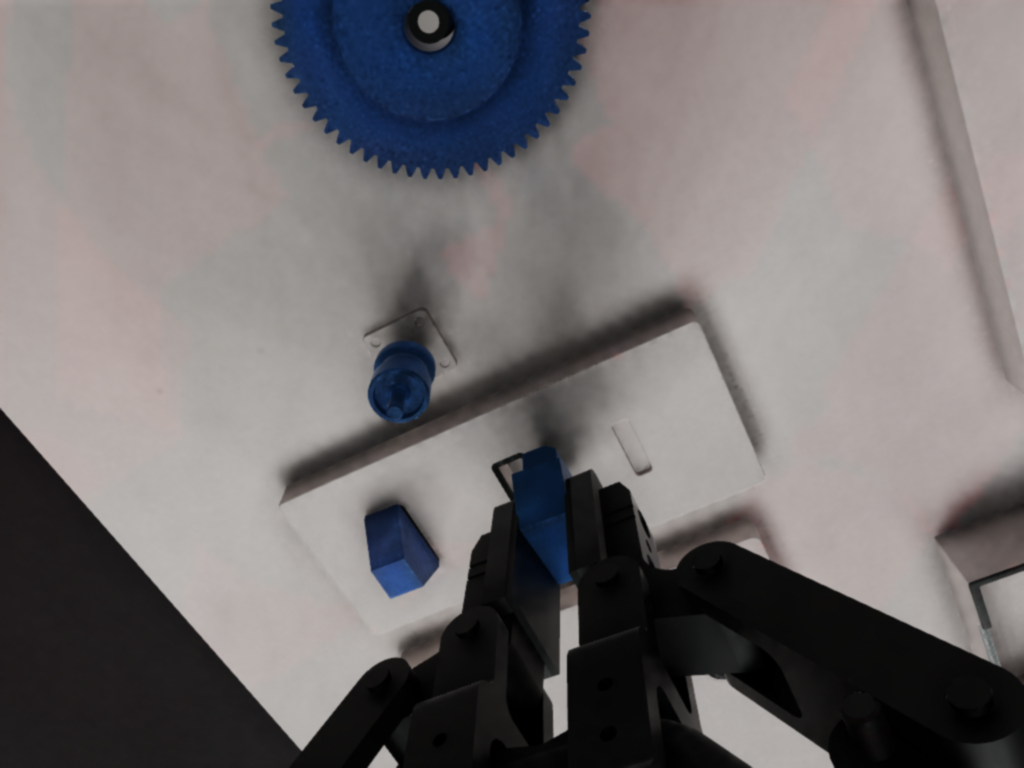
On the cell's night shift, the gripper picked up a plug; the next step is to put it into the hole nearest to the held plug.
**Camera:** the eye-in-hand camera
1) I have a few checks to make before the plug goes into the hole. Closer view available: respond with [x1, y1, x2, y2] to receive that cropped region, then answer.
[390, 350, 640, 600]
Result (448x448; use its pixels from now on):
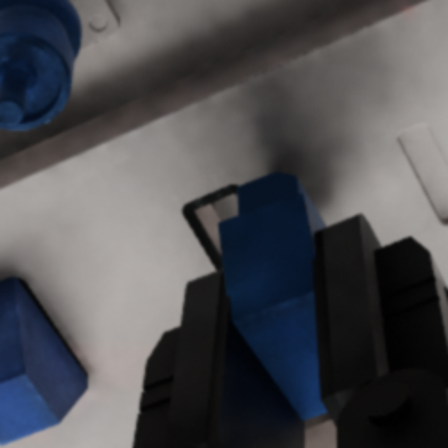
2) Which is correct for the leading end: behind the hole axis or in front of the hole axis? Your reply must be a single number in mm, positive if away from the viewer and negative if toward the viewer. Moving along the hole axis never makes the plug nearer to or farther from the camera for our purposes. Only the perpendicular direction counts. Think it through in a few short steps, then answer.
Leading end at x=288, y=217, hole at x=252, y=247
Gap along the axis ≈ 5.0 mm
Pushed straight in, it lands at x=286, y=197
Its miss has a component of 46.6 px toward the viewer
Scale that way ≈ 5.95 px/mm
Offset = 46.6 / 5.95 = 7.8 mm
So: -7.8
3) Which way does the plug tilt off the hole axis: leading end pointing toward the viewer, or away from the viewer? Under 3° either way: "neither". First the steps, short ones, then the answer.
If it were straight, the plug would be seen about 33° from end-on
It's seen about 42° from end-on
Its rear end leans 42 - 33 = 9° away from the viewer, so its leading end points toward the viewer
So: toward
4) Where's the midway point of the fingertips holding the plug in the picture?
x=308, y=333
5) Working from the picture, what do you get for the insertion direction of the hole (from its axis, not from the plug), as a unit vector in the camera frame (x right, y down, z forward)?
[-0.01, -0.45, 0.89]
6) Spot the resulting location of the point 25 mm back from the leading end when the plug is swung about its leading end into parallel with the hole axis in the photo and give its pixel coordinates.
x=298, y=327
